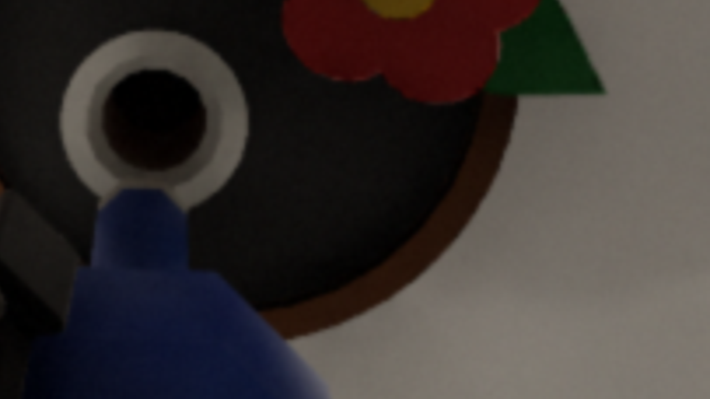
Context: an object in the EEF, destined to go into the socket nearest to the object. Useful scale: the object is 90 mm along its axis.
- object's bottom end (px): (142, 212)
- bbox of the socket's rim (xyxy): [90, 59, 217, 185]
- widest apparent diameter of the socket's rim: 128 px
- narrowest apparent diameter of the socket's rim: 125 px
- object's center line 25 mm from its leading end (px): (138, 284)
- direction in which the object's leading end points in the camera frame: [0.13, -0.23, 0.97]
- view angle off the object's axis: 18°
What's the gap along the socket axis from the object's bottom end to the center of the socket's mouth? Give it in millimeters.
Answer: Hard to tell when looking along the axis: roughly 0 to 17 mm. A look from the side would help.
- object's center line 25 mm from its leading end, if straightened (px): (137, 256)
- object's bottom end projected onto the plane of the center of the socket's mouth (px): (143, 202)
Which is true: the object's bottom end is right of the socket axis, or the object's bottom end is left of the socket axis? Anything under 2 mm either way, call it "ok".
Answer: ok
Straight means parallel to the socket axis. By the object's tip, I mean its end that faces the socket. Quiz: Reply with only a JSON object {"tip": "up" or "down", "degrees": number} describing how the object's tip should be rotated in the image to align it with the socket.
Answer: {"tip": "down", "degrees": 7}
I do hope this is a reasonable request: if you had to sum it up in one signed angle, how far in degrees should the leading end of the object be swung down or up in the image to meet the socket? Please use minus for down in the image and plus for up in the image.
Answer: -7°
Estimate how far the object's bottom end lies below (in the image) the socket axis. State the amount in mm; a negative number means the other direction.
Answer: 10
